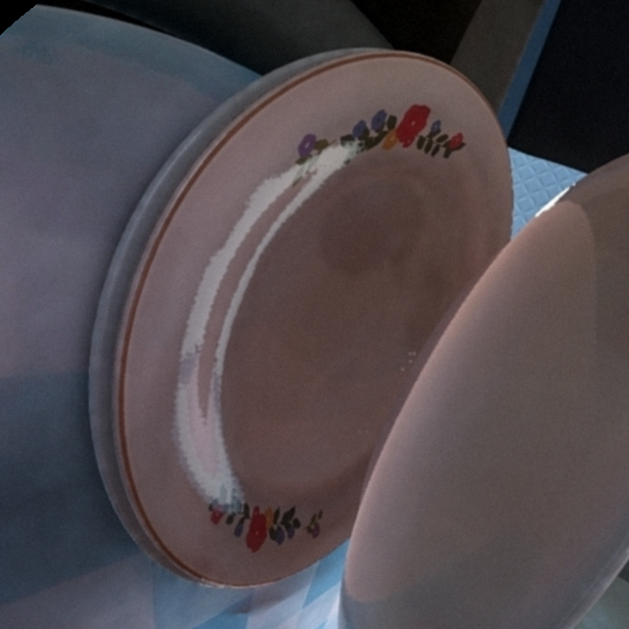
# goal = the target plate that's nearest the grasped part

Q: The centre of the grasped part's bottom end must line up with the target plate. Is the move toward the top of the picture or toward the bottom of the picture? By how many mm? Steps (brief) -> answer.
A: Leading end at (476, 402), target plate at (394, 364)
Gap along the axis ≈ 28.1 mm
Pushed straight in, it lands at (397, 362)
Its miss has a component of 2.5 px toward the top of the picture
Scale that way ≈ 3.17 px/mm
Offset = 2.5 / 3.17 = 0.8 mm
Final answer: 0.8 mm down

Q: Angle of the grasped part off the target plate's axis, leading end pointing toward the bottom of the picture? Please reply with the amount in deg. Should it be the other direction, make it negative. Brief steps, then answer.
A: Leading end at (476, 402)
30 mm back along its center line: (564, 457)
If it were straight, that would be at (567, 452)
The difference has a component of 5.7 px toward the bottom of the picture
At about 3.61 px/mm, that's 5.7 / 3.61 = 1.6 mm
Its rear end leans asin(1.6 / 30) = 3° that way, so its leading end points toward the top of the picture
Final answer: -3

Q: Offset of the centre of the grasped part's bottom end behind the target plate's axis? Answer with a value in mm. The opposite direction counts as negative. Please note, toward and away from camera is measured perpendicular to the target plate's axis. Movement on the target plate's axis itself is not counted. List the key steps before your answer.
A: Leading end at (476, 402), target plate at (394, 364)
Gap along the axis ≈ 28.1 mm
Pushed straight in, it lands at (397, 362)
Its miss has a component of 2.0 px away from the viewer
Scale that way ≈ 1.35 px/mm
Offset = 2.0 / 1.35 = 1.5 mm
Final answer: +1.5

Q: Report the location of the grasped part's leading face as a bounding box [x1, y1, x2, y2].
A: [356, 234, 553, 545]

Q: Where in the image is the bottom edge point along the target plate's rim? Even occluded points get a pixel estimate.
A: (297, 568)

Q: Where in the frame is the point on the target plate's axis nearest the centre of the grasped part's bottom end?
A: (474, 404)
